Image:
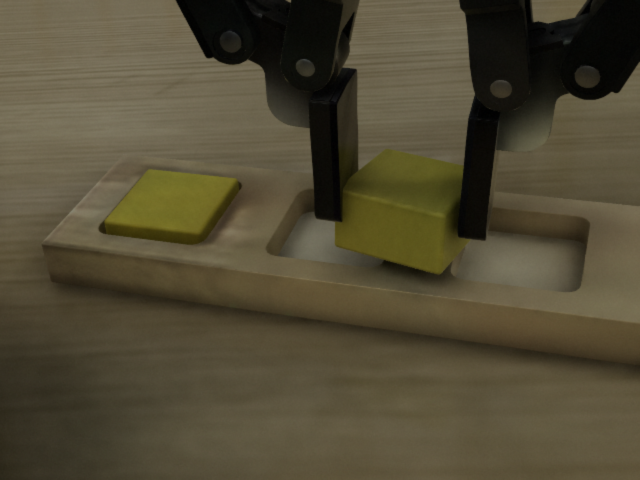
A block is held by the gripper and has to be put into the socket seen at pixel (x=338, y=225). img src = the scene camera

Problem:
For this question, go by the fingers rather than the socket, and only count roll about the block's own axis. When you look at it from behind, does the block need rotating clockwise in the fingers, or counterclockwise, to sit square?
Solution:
counterclockwise
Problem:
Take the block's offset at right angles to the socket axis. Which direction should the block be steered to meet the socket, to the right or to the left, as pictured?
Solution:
It should be steered to the left.
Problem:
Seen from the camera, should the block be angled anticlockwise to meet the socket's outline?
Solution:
Yes
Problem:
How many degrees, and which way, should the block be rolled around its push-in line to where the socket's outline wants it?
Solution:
12° counterclockwise.
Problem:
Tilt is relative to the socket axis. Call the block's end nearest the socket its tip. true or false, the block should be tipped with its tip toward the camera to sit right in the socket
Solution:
false
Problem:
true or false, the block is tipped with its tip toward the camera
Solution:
true
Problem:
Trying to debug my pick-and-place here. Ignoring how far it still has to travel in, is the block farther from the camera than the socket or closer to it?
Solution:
Closer
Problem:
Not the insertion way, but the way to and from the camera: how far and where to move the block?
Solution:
13 mm farther from the camera
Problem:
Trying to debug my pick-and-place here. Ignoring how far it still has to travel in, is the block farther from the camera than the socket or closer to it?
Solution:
Closer
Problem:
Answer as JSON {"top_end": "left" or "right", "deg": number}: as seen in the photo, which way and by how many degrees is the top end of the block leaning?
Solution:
{"top_end": "right", "deg": 4}
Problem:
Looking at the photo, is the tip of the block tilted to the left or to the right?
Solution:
To the left.
